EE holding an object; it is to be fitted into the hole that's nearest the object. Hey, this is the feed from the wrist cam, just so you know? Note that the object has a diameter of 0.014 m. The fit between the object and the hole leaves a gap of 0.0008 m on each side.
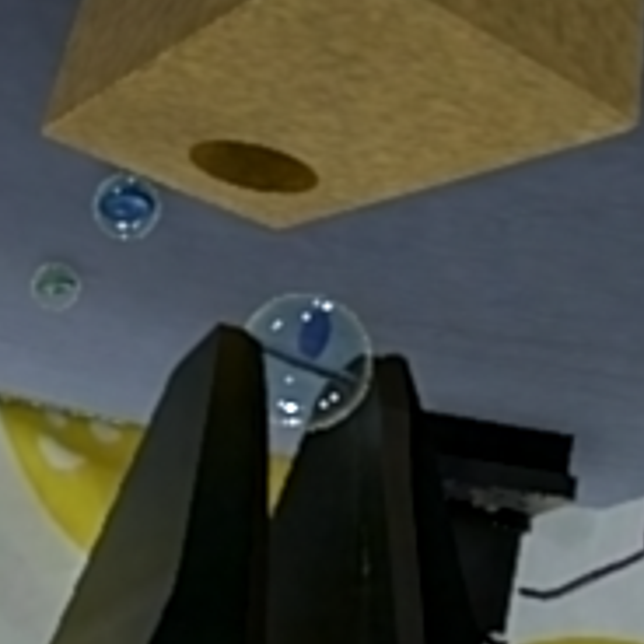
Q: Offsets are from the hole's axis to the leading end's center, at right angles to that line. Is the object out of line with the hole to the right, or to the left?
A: right
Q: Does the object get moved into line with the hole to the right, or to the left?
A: left
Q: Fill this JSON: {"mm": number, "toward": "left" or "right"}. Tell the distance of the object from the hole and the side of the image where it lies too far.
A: {"mm": 10.9, "toward": "right"}
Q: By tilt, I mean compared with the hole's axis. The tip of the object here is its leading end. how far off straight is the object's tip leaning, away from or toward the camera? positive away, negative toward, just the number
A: -16°
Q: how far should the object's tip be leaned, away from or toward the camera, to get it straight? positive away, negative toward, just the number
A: +16°
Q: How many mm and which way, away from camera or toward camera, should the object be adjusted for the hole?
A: 9.6 mm away from the camera.
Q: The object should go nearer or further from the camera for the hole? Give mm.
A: Further, 9.6 mm.
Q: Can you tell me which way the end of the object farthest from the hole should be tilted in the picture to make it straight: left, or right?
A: Right
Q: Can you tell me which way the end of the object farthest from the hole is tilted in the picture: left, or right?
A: Left
